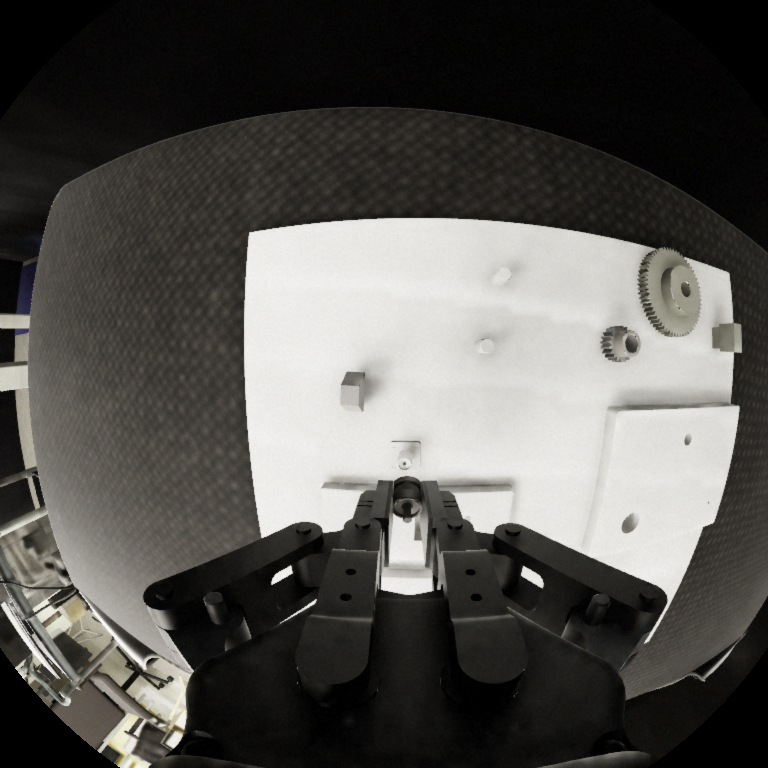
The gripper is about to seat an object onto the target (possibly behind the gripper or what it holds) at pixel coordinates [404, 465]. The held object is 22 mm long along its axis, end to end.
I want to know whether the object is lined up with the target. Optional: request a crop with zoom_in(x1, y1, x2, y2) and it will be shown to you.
zoom_in(360, 430, 460, 530)
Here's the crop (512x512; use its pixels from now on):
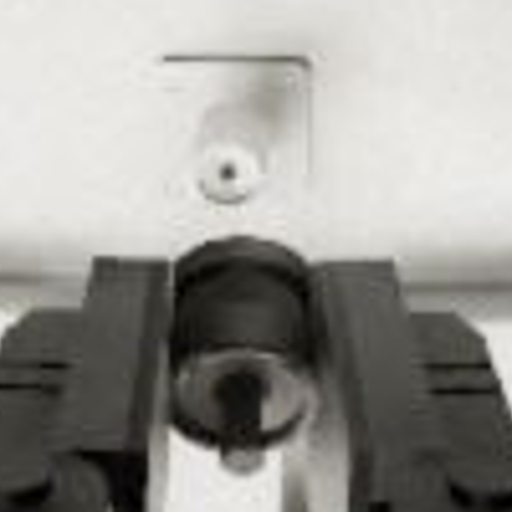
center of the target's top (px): (227, 179)
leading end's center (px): (240, 294)
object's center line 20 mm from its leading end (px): (241, 446)
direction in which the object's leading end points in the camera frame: [0.05, -0.36, 0.93]
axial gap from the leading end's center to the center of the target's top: 23.7 mm
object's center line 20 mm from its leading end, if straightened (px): (234, 393)
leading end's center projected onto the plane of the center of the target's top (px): (245, 203)
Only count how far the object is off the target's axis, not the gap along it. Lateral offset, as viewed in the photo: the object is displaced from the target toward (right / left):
Right
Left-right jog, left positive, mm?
2.0 mm
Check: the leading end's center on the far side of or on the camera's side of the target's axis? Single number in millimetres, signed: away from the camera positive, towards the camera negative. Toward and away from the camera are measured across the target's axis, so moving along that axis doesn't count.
2.6
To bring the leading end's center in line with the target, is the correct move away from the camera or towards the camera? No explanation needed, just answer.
towards
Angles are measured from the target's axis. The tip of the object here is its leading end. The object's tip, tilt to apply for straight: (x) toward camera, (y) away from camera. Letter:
y
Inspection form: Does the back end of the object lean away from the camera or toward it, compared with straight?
The back end leans 15.6° away from the camera.
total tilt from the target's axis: 15.8 deg
